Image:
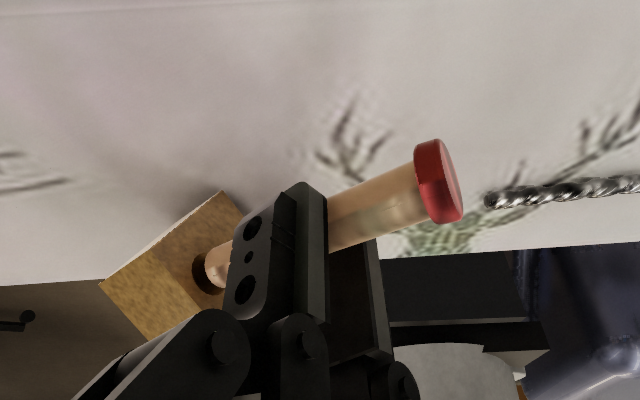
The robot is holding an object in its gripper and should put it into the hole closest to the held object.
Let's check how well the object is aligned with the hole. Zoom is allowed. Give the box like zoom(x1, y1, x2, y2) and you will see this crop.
zoom(150, 230, 250, 330)
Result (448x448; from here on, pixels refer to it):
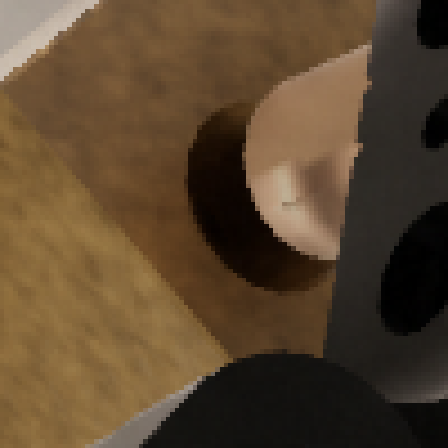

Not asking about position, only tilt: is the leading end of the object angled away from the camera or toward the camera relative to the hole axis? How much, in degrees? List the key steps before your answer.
If it were straight, the object would be seen about 44° from end-on
It's seen about 38° from end-on
Its rear end leans 44 - 38 = 6° toward the camera, so its leading end points away from the camera
Answer: Away, 6°
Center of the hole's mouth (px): (272, 195)
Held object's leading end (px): (320, 168)
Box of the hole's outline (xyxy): [187, 101, 353, 292]
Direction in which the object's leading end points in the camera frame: [-0.73, 0.32, 0.60]
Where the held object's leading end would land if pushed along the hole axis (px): (264, 199)
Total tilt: 8°
